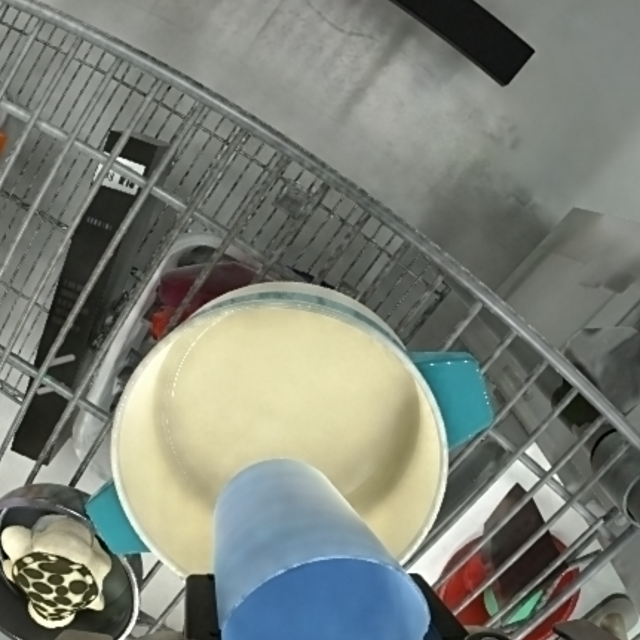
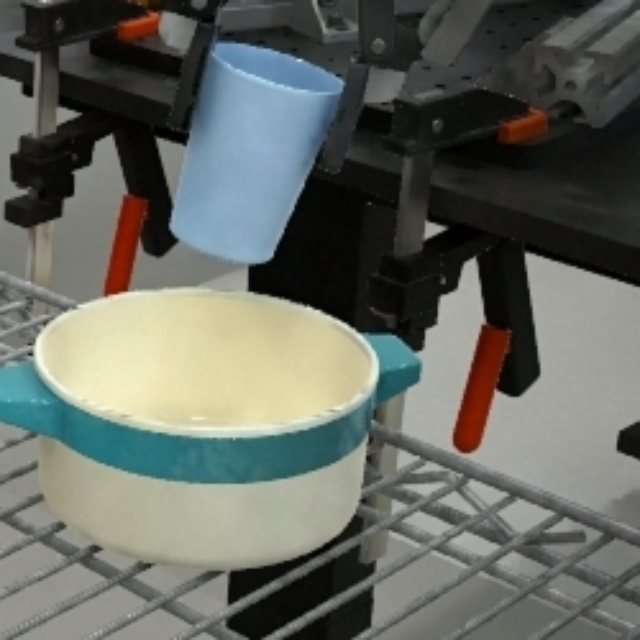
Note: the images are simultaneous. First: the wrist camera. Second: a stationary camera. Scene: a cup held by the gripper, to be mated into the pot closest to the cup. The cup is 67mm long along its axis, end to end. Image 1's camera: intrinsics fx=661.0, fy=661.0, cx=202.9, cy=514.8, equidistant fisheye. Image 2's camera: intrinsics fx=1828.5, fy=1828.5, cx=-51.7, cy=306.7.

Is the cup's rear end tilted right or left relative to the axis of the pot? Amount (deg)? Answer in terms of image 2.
14 deg right
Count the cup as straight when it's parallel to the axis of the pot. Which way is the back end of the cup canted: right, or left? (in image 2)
It's canted right.
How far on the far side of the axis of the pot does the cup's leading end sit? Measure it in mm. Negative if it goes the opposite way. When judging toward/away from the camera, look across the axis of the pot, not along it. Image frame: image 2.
+6.0
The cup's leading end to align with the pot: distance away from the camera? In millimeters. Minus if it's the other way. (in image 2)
-6.0
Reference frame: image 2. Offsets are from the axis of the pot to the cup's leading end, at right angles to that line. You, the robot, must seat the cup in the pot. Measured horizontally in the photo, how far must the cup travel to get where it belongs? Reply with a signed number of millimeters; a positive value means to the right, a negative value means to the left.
-3.0 mm
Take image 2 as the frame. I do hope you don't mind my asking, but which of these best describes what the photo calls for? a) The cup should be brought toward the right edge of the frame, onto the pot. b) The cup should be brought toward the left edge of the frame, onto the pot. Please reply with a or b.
b
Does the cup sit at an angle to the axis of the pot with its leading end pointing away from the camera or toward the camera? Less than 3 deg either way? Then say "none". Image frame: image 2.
none
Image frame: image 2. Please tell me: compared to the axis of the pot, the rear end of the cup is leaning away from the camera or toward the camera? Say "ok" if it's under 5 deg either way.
ok
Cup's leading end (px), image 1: [275, 514]
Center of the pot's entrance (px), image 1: [276, 472]
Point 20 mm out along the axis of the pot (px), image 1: [272, 499]
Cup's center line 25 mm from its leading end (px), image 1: [291, 556]
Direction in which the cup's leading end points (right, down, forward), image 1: [-0.07, -0.45, 0.89]
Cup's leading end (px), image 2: [219, 243]
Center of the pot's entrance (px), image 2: [204, 352]
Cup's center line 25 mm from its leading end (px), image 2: [241, 178]
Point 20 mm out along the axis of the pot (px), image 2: [207, 302]
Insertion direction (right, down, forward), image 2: [0.00, 0.92, 0.39]
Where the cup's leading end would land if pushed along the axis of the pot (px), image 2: [213, 346]
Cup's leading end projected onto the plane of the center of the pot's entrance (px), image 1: [284, 457]
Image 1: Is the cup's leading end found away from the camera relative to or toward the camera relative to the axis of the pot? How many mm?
6.5 mm toward
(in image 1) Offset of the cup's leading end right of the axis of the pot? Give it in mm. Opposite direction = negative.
+1.8
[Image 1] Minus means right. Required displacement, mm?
1.8 mm
